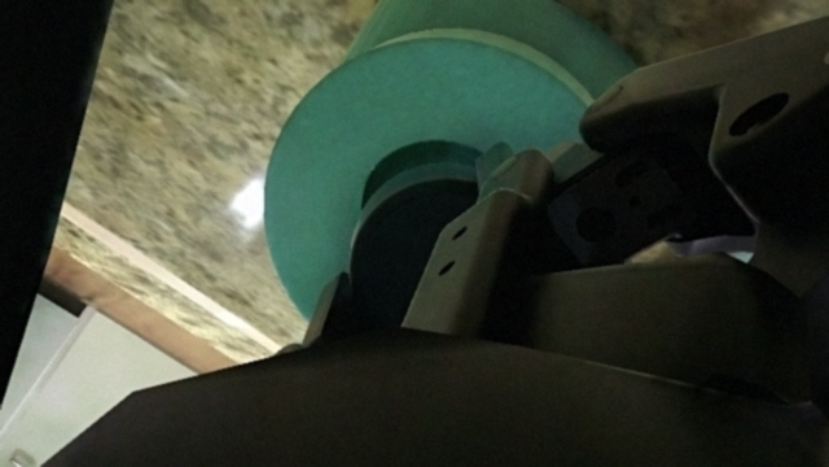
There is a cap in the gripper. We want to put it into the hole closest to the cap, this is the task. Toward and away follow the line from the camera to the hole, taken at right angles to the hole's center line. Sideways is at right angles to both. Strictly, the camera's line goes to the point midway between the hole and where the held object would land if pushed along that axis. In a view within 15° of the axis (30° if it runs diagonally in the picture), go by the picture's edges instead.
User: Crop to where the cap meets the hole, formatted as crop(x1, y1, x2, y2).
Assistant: crop(280, 60, 680, 460)
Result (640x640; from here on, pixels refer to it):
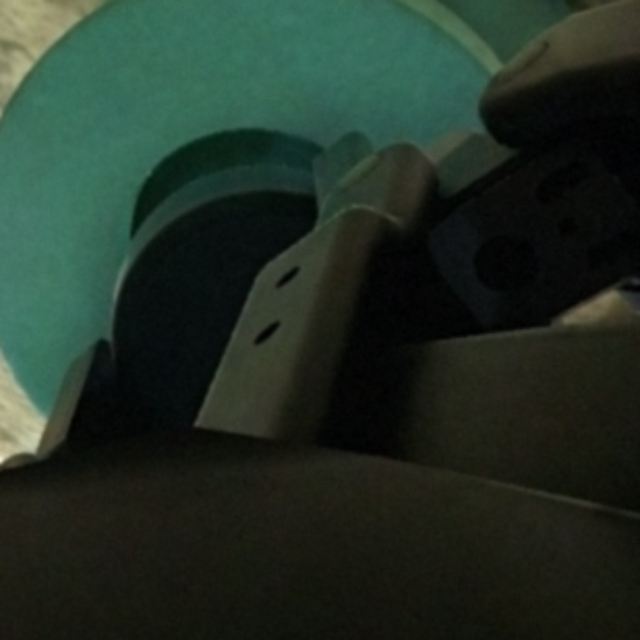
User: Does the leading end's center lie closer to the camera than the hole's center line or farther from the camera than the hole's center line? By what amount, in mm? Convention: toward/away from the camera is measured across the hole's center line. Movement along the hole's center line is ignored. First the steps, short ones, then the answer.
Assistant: Leading end at (260, 304), hole at (255, 269)
Gap along the axis ≈ 8.3 mm
Pushed straight in, it lands at (268, 284)
Its miss has a component of 7.9 px farther from the camera
Scale that way ≈ 6.4 px/mm
Offset = 7.9 / 6.4 = 1.2 mm
Answer: farther, 1.2 mm
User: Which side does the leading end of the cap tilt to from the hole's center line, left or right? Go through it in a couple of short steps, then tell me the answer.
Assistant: Leading end at (260, 304)
10 mm back along its center line: (264, 331)
If it were straight, that would be at (248, 330)
The difference has a component of 14.7 px right
At about 7.56 px/mm, that's 14.7 / 7.56 = 1.9 mm
Its rear end leans asin(1.9 / 10) = 11° that way, so its leading end points left
Answer: left
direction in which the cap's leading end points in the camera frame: [-0.02, -0.35, 0.94]
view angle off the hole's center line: 21°
